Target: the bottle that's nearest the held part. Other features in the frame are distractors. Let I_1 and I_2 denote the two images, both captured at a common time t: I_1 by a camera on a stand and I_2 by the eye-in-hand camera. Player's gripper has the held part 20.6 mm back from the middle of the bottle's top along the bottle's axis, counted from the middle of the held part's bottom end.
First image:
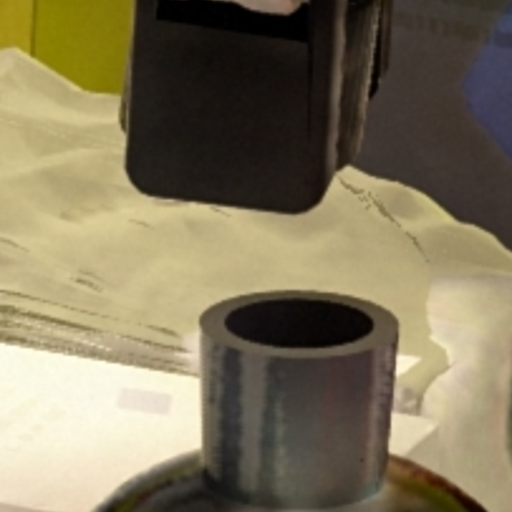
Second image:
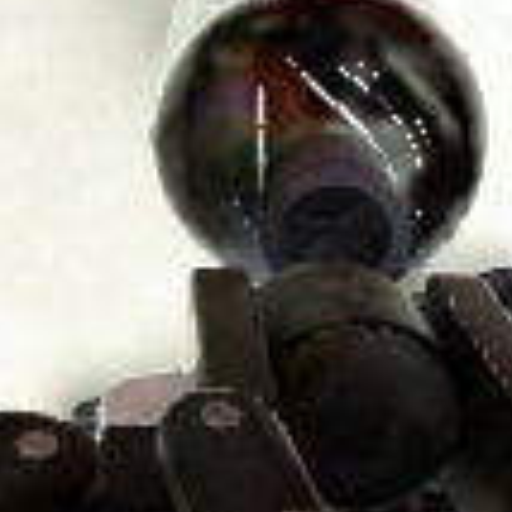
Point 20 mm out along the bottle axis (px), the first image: [304, 150]
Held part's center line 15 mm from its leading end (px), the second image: [346, 401]

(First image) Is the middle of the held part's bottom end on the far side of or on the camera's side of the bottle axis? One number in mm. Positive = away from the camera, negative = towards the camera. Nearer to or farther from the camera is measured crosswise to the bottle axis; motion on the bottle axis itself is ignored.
3.6
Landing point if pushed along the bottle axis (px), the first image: [234, 310]
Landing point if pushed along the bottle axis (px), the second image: [314, 280]
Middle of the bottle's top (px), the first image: [298, 322]
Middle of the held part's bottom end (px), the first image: [239, 132]
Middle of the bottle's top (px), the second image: [334, 236]

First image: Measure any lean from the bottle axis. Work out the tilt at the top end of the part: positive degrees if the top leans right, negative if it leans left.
+5°

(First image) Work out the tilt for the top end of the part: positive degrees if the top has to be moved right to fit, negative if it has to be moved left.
-5°
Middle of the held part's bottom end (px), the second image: [324, 350]

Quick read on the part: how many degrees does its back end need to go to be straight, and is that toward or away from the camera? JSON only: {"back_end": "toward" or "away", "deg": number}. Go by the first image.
{"back_end": "away", "deg": 7}

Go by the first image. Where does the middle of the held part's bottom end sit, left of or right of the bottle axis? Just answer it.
Left
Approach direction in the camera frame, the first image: [0.01, 0.93, 0.36]
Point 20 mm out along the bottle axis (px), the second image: [345, 300]

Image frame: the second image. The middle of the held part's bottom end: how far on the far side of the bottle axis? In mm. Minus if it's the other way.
7.0

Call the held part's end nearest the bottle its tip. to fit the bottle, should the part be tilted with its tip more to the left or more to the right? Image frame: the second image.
right

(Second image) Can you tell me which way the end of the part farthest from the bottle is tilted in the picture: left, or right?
Right
